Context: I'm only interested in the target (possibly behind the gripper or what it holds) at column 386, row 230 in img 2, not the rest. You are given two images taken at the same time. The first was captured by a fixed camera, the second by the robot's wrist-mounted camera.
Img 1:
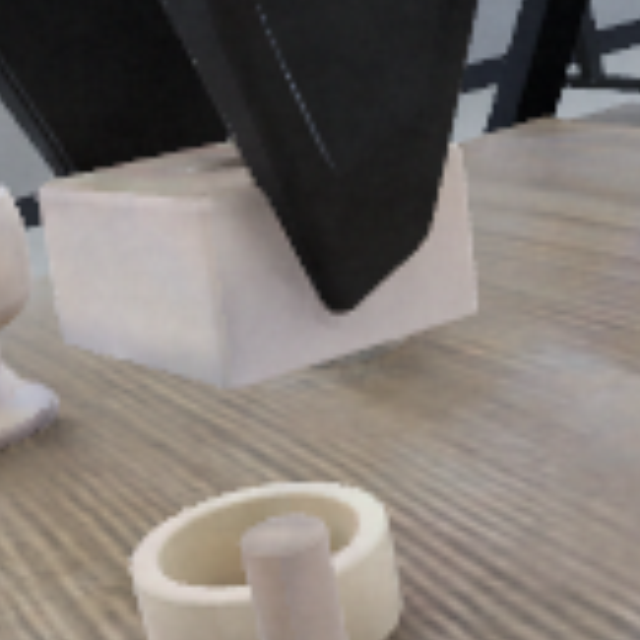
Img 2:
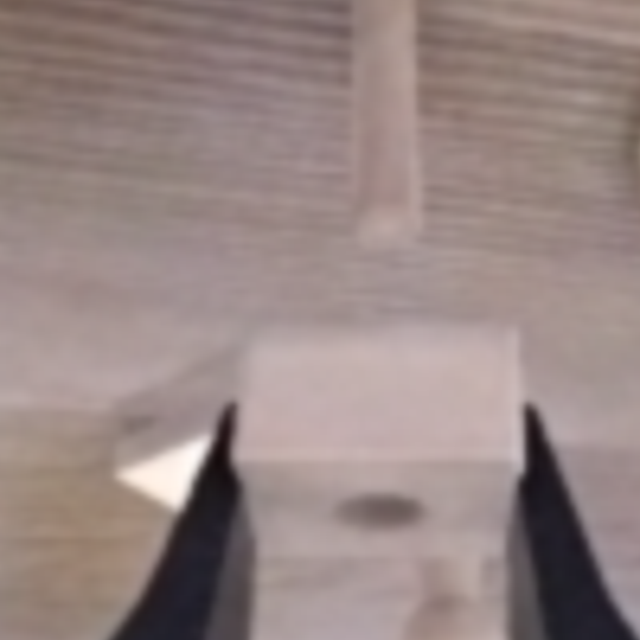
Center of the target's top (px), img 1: [282, 531]
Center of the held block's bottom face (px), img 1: [263, 326]
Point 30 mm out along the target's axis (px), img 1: [215, 237]
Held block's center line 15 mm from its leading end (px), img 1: [240, 168]
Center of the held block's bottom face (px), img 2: [381, 382]
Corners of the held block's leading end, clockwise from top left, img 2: [240, 322], [520, 321], [502, 433], [261, 434]
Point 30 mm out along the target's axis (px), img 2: [388, 444]
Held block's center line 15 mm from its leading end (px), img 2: [380, 507]
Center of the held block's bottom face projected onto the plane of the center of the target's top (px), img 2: [380, 242]
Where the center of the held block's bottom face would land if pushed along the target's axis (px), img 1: [305, 523]
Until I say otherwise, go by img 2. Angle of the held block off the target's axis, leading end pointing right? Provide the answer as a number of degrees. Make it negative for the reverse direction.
0.7
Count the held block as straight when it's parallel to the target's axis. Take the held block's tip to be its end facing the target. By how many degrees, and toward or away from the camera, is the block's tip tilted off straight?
5.9 degrees, toward the camera.
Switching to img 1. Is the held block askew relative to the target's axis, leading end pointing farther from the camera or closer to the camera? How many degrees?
Closer, 2.6°
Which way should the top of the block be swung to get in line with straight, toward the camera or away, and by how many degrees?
Toward the camera, 2.6°
